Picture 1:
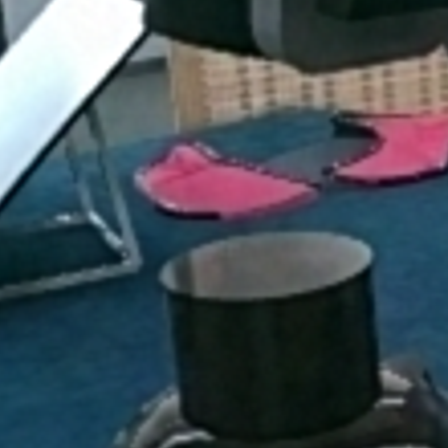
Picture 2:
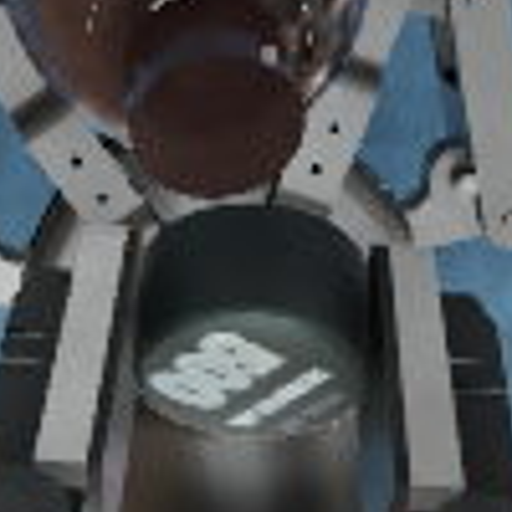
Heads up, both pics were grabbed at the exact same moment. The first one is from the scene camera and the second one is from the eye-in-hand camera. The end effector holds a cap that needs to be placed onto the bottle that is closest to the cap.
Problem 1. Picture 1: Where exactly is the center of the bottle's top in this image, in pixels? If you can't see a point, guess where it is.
(265, 262)
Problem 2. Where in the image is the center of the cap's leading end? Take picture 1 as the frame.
(262, 39)
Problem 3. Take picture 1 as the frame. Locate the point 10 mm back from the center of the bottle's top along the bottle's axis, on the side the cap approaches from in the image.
(256, 177)
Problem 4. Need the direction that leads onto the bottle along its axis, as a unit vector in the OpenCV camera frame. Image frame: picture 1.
[0.09, 0.96, 0.27]
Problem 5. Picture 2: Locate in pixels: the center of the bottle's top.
(217, 131)
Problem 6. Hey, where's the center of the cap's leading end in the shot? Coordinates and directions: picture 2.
(254, 273)
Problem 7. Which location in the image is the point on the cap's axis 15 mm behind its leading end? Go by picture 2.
(249, 377)
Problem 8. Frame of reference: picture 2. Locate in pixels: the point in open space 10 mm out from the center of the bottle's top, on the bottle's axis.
(226, 176)
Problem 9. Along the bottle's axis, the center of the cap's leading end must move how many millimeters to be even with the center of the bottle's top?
25 mm
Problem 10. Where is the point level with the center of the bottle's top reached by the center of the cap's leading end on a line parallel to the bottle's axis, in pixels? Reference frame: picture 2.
(231, 153)
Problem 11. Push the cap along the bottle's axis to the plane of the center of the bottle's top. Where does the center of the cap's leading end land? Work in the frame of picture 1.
(285, 250)
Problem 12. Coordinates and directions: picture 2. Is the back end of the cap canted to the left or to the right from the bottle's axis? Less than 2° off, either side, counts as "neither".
Left
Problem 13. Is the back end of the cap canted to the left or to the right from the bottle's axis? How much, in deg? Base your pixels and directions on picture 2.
Left, 11.0°
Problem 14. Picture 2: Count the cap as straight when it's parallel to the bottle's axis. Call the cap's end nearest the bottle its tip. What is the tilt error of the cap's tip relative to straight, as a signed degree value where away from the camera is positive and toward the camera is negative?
-10.1°
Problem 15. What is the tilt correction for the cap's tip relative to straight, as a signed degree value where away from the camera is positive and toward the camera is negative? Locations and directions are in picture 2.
+10.1°
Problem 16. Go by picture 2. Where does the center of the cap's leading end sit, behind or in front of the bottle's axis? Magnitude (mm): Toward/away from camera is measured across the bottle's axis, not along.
Behind, 4 mm
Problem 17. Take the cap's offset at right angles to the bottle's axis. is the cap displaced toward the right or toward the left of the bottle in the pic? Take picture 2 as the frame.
toward the right
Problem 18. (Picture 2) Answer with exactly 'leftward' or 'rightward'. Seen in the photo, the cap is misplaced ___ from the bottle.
rightward
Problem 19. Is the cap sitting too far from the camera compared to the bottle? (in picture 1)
Yes
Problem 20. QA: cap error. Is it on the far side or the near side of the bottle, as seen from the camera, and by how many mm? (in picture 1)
Far side, 4 mm
